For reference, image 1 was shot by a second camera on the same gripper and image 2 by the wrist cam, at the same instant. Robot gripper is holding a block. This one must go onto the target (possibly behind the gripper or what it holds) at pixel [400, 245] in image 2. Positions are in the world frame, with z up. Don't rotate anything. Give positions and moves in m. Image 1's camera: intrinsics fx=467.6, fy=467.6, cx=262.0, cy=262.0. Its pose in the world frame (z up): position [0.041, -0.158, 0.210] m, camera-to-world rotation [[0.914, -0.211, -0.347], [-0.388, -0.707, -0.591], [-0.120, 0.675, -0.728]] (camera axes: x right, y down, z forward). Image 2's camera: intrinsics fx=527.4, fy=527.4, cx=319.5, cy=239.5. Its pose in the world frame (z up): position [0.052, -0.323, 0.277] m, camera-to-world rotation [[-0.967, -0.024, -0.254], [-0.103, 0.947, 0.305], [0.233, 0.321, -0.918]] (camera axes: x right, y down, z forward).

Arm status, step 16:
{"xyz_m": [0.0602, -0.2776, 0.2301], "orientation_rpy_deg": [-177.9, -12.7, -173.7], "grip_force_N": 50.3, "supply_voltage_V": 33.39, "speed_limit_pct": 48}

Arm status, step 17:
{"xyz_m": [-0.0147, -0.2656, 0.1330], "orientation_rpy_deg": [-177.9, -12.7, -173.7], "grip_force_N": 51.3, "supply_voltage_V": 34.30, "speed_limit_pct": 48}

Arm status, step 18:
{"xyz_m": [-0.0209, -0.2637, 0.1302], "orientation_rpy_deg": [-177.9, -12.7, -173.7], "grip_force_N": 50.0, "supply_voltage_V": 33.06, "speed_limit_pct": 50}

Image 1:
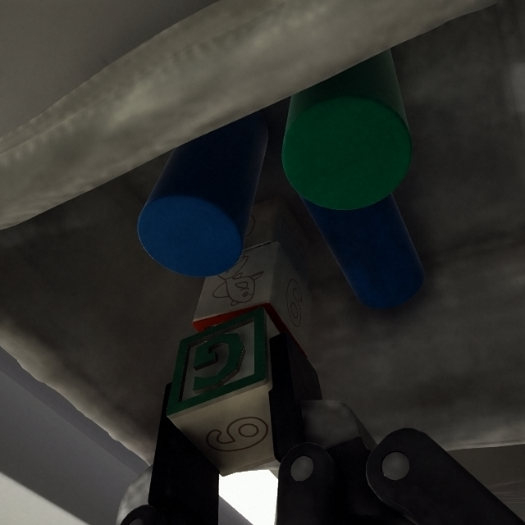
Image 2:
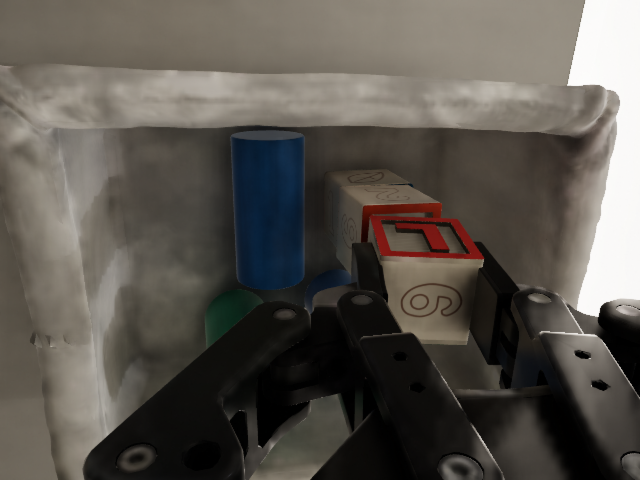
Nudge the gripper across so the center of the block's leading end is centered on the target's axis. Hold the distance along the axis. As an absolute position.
[-0.0202, -0.2655, 0.1302]

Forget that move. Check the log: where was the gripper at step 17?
[-0.0147, -0.2656, 0.1330]
